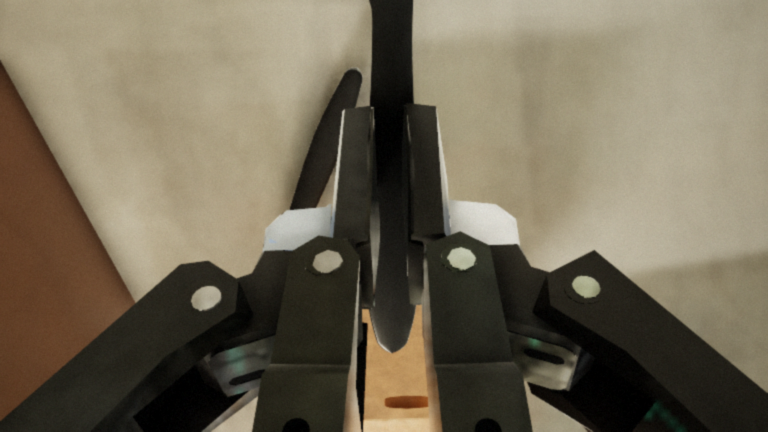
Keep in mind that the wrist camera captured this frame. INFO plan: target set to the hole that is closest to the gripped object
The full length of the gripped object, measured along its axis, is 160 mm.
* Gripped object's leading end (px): (392, 349)
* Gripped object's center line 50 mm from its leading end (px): (390, 194)
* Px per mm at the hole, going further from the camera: 2.5
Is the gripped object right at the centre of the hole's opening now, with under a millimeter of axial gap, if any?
No
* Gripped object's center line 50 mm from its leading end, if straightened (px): (386, 194)
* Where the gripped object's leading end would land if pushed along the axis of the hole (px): (395, 423)
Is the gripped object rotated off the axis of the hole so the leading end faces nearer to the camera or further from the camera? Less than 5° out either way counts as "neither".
neither
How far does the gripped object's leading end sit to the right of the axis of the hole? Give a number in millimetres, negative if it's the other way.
-4.3
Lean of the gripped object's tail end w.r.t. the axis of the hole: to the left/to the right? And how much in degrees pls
Right, 1°
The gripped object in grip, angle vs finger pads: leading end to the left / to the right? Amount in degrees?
0°
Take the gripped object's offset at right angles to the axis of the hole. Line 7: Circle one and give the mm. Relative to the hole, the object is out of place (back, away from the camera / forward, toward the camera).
Forward, toward the camera, 8.0 mm
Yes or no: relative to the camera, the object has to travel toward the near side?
No
